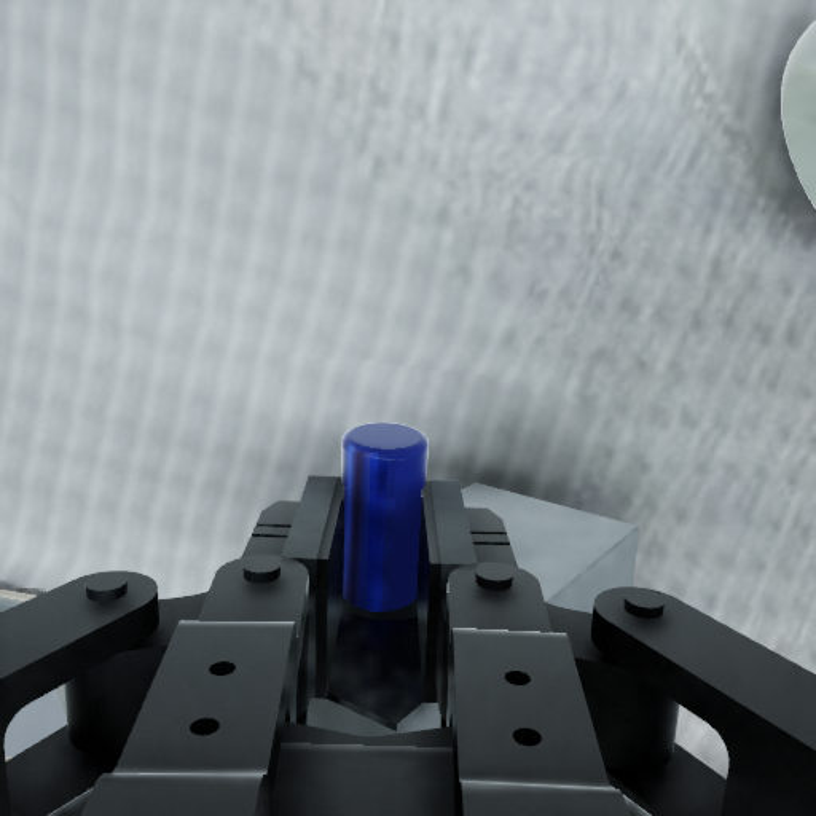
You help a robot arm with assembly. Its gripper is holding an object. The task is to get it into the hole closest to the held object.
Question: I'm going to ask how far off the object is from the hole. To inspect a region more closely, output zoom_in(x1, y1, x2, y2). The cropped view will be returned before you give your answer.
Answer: zoom_in(210, 390, 490, 670)
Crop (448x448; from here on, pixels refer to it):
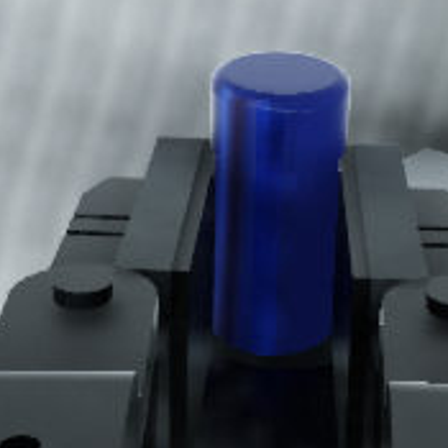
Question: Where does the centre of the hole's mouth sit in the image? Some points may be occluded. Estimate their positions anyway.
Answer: (285, 326)
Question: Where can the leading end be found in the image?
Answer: (271, 321)
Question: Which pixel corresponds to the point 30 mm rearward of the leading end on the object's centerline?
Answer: (281, 74)
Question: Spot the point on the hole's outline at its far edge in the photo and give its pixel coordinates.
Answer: (286, 288)
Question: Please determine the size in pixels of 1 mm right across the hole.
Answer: 8.8
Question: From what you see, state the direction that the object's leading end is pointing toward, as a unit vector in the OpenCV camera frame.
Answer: [-0.04, 0.94, 0.34]
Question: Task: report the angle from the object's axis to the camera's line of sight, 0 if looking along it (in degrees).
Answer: 58°
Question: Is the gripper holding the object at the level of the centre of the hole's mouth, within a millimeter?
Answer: yes
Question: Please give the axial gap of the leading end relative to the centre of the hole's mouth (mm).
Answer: 0.8 mm
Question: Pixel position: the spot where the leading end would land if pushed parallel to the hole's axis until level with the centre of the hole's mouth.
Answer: (271, 327)
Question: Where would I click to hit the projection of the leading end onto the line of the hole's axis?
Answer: (286, 320)
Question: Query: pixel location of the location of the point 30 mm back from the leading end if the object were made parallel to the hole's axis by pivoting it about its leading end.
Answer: (280, 66)
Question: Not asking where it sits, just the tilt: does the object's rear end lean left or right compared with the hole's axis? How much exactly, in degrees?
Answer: 0°
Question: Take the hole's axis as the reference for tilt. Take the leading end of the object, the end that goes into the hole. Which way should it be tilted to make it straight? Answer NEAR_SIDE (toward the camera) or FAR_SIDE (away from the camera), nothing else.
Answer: NEAR_SIDE
